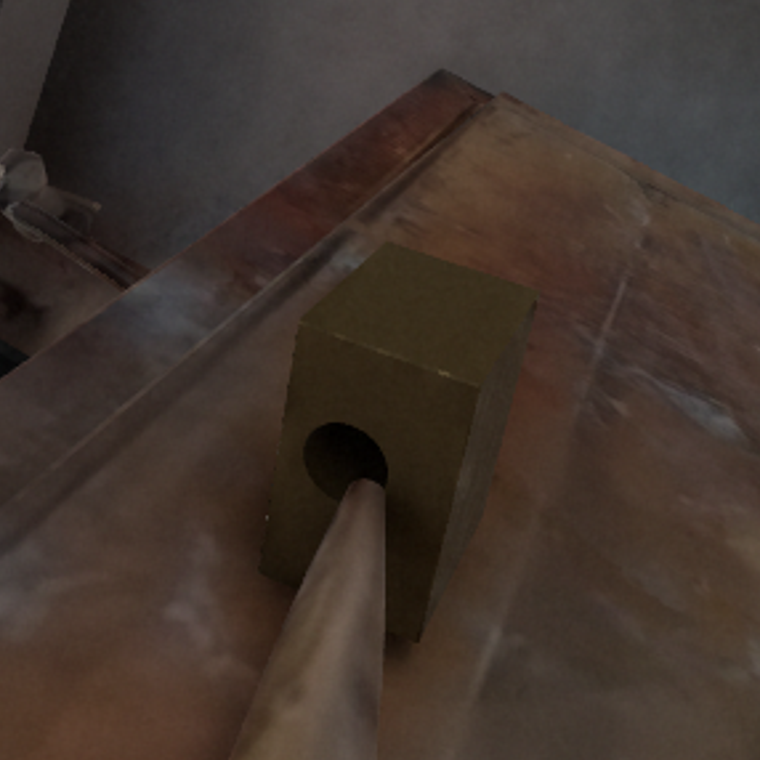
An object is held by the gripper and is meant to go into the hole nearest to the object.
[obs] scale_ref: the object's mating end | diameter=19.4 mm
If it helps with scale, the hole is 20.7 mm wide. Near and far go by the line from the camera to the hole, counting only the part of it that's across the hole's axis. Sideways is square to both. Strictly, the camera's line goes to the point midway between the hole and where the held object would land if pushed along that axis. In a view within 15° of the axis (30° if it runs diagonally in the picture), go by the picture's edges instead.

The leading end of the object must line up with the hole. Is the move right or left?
Left
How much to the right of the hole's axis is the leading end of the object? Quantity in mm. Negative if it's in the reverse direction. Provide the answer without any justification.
7
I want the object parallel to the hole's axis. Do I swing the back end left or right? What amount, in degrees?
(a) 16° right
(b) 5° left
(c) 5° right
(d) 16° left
d
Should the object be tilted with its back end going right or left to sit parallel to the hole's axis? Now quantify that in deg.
16° left
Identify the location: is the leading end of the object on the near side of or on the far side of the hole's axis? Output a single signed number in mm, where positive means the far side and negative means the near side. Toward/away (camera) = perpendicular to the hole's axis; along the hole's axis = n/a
1
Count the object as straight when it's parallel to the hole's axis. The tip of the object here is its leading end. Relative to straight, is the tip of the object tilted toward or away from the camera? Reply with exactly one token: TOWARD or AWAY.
TOWARD
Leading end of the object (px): (368, 486)
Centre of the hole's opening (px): (345, 464)
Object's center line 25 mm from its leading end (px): (347, 575)
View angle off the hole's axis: 39°
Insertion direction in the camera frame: [0.38, -0.29, 0.88]
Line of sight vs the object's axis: 46°
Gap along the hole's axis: 0 mm
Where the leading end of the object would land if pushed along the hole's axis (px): (368, 485)
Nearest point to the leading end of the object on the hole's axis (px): (344, 464)
